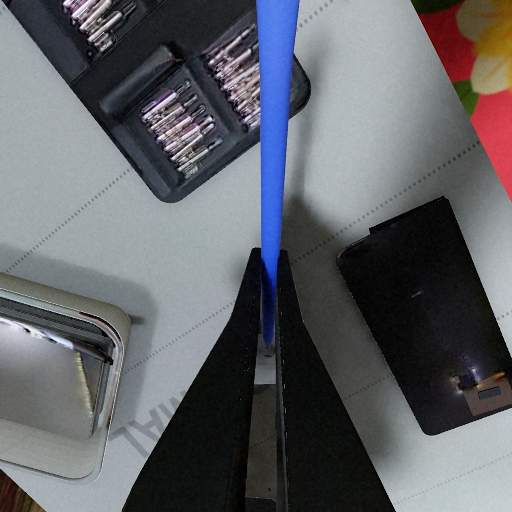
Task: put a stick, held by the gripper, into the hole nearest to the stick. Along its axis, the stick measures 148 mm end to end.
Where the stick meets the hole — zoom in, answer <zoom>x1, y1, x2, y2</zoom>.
<zoom>230, 310, 330, 410</zoom>
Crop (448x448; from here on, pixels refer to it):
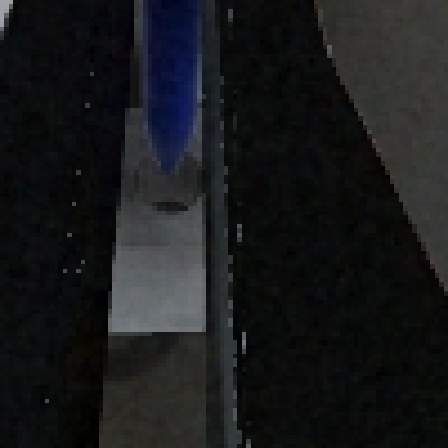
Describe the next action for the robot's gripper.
It's lined up and straight, so guide it straight in.
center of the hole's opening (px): [169, 179]
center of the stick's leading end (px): [168, 168]
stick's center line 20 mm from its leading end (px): [171, 92]
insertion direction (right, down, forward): [0.01, 0.66, 0.75]
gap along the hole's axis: 3 mm
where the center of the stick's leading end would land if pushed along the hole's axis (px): [168, 177]
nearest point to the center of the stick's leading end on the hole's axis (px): [169, 170]
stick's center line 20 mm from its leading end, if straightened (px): [172, 90]
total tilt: 1°
